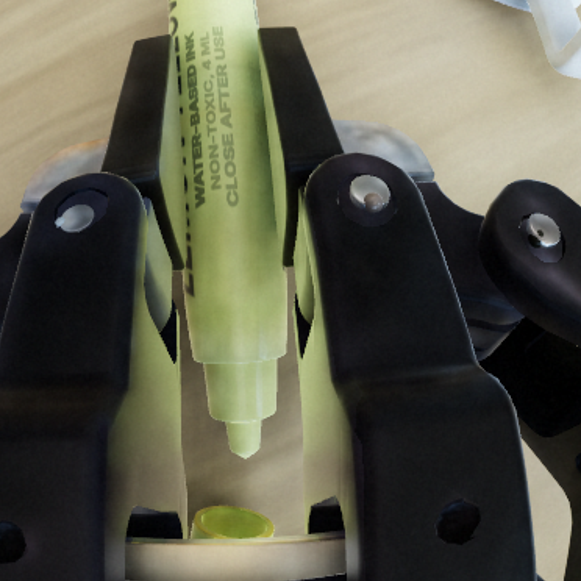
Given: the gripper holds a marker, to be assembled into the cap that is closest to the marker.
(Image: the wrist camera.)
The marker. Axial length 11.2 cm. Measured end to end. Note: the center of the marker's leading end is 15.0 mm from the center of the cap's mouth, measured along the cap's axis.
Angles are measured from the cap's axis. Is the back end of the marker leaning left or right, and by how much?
Left, 12°
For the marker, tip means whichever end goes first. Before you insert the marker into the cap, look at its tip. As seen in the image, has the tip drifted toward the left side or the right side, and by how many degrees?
The right side, 12 degrees
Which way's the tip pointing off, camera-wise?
Away from the camera.
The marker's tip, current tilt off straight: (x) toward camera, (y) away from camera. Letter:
y
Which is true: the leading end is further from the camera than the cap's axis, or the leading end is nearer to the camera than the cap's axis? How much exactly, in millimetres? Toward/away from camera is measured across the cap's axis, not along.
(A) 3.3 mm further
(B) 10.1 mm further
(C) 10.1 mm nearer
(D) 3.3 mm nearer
D
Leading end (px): [245, 458]
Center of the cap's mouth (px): [234, 522]
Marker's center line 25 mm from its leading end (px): [237, 322]
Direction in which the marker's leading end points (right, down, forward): [0.07, 0.99, -0.11]
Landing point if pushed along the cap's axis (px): [232, 529]
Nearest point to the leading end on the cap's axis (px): [247, 453]
